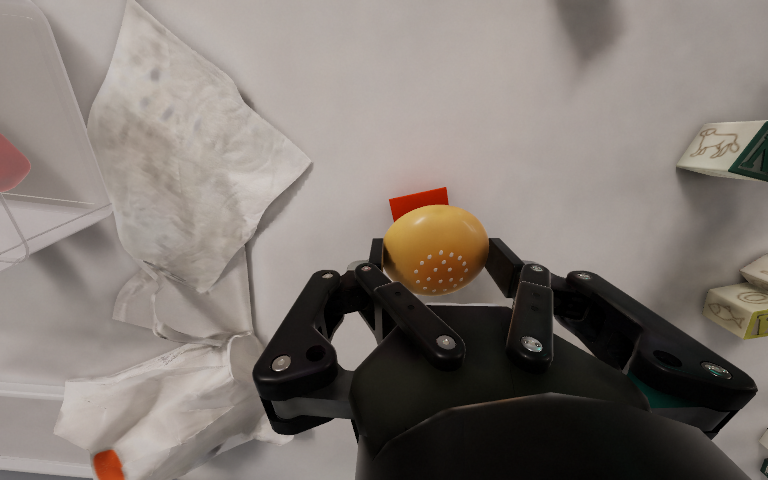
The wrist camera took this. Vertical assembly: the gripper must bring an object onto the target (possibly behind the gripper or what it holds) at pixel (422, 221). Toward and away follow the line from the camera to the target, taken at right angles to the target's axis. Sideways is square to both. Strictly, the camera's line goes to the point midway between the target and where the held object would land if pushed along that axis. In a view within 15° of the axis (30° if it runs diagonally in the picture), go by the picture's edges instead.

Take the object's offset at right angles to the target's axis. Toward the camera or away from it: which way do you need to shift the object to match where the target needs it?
Toward
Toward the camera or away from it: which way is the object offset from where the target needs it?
Away
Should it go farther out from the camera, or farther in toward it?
Farther in toward the camera, 21.6 mm.
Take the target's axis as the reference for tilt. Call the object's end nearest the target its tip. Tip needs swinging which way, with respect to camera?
Away from the camera.
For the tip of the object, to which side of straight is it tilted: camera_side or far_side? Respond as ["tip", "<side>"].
["tip", "camera_side"]
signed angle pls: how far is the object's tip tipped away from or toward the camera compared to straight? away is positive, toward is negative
-11°
